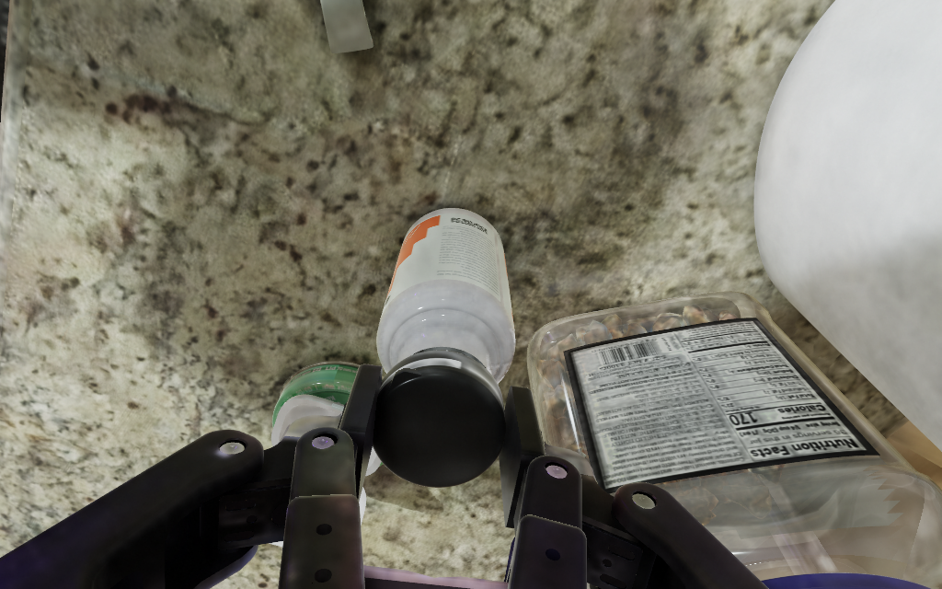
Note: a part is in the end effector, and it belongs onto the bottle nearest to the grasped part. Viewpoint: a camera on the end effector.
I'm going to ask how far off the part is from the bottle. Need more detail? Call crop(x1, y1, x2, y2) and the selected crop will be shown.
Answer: crop(360, 330, 540, 510)
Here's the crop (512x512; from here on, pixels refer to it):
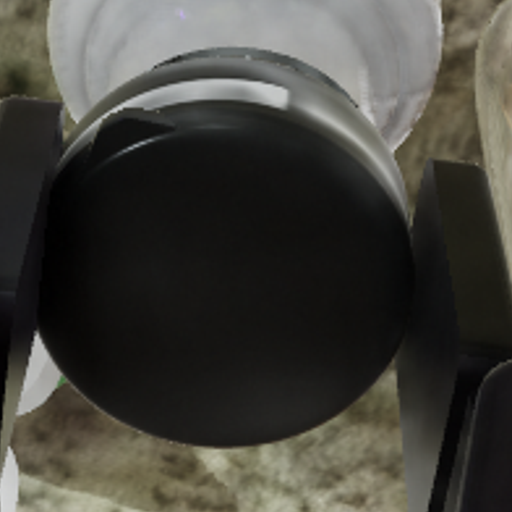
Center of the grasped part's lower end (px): (227,219)
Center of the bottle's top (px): (235,163)
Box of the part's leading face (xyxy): [46, 54, 408, 371]
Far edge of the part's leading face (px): (215,371)
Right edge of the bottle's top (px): (376,173)
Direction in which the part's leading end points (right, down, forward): [0.00, -0.33, 0.94]
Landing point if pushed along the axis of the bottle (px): (229,187)
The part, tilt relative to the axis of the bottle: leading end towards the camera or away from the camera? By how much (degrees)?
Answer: Away, 9°
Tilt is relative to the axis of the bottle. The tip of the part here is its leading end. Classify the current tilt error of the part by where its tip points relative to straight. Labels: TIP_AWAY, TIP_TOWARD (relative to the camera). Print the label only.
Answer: TIP_AWAY
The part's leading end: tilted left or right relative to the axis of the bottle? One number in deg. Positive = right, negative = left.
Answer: 1
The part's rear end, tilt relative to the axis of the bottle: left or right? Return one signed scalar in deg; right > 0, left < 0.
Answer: -1
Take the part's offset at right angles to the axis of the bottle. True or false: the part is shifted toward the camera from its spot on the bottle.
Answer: False
